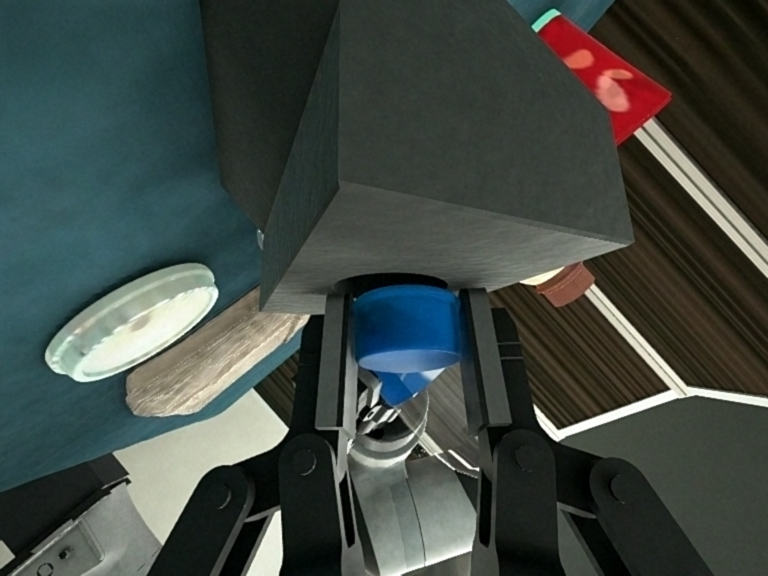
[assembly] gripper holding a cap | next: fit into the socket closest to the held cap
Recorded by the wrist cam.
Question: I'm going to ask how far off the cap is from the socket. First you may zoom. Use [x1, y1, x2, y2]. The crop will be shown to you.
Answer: [270, 180, 520, 430]
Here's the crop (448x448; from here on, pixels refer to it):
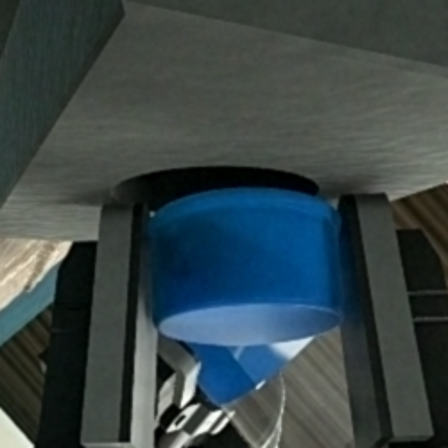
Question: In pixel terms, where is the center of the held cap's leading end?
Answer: (244, 224)
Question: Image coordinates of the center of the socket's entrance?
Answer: (215, 194)
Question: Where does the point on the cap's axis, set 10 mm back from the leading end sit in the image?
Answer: (246, 281)
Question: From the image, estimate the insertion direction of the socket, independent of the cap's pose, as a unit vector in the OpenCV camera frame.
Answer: [-0.02, -0.97, 0.24]
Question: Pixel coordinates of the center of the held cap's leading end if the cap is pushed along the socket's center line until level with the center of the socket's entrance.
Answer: (243, 196)
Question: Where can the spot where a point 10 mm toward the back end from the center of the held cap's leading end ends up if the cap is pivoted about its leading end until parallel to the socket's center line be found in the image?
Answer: (246, 283)
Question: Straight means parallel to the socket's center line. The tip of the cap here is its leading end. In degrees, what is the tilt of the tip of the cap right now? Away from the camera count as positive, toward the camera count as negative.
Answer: +11°
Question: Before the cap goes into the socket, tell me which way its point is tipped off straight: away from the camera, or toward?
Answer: Away
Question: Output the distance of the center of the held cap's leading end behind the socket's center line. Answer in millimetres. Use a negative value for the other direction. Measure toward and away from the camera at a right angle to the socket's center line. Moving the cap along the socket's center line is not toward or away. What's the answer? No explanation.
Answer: 2.1
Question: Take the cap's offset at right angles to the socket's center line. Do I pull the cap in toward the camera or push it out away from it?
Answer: Pull it in toward the camera, 2.1 mm.
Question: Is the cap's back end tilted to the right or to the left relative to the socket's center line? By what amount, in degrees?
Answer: 0°
